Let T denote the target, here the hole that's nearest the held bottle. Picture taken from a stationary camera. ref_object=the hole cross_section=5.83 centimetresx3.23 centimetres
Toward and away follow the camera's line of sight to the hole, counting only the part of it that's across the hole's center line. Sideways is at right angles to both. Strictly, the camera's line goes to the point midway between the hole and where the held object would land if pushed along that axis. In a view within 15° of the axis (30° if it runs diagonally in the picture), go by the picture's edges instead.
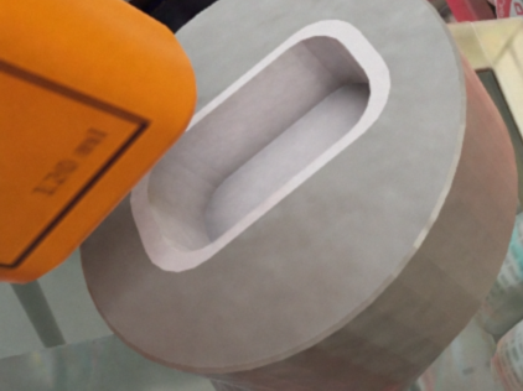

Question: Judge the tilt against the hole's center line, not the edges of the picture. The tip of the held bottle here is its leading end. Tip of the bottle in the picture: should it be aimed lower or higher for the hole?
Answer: lower

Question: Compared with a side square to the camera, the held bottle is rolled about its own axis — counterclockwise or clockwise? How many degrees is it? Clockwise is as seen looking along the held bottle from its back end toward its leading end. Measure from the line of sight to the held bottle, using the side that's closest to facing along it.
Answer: Clockwise, 31.5°

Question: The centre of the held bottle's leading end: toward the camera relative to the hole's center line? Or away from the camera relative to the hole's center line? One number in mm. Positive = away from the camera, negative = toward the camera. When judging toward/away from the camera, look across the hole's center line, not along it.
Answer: 9.4

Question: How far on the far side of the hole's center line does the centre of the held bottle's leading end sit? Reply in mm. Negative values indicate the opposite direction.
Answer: 9.4

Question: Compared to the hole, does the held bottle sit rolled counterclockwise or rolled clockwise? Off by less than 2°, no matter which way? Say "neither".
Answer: neither

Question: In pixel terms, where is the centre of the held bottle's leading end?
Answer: (102, 155)

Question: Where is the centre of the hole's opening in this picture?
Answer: (254, 138)

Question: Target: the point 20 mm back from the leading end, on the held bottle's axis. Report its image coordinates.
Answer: (11, 124)

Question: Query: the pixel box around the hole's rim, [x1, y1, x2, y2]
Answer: [146, 35, 369, 250]

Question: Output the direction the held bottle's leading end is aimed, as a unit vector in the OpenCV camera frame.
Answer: [0.48, 0.35, 0.80]

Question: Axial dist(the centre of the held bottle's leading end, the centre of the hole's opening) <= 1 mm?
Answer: No

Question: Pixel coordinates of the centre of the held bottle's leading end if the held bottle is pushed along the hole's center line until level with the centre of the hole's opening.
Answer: (175, 197)

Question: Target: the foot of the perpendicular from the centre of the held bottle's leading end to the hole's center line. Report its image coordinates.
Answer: (191, 88)
